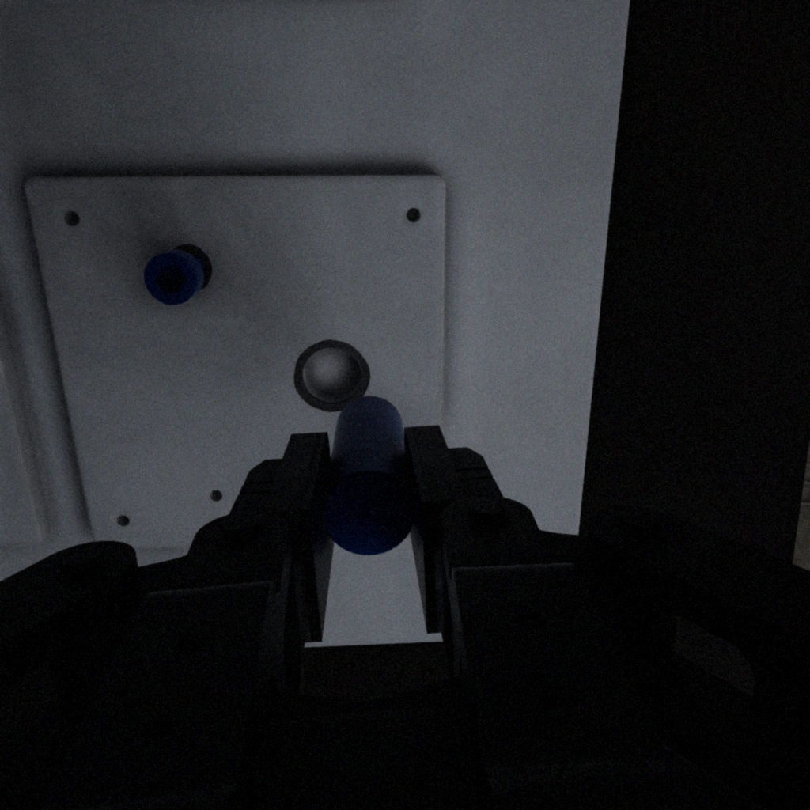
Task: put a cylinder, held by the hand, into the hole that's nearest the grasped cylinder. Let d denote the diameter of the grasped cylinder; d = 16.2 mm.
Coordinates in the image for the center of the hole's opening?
(332, 376)
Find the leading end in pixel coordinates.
(369, 427)
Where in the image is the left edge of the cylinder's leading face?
(336, 424)
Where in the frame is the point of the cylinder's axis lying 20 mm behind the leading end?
(369, 456)
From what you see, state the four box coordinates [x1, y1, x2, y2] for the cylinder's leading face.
[336, 395, 402, 458]
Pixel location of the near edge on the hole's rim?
(333, 347)
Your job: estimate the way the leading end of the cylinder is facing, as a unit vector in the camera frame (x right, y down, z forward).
[-0.05, -0.28, 0.96]
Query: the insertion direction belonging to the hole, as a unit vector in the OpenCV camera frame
[-0.06, -0.34, 0.94]
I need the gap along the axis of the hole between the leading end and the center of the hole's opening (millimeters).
33.5 mm
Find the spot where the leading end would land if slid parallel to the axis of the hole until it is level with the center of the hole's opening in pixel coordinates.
(369, 384)
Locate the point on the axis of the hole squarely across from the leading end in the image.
(325, 417)
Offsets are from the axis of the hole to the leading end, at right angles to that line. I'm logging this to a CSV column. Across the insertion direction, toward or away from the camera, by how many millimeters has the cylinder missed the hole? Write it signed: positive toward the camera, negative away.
-1.8
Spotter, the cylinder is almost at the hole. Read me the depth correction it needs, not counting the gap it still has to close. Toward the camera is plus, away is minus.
+1.8 mm
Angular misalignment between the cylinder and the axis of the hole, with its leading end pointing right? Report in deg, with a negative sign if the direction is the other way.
1
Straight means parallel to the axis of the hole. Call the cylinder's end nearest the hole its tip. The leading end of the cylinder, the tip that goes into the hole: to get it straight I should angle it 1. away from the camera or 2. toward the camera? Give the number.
2
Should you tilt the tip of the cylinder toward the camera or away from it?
toward
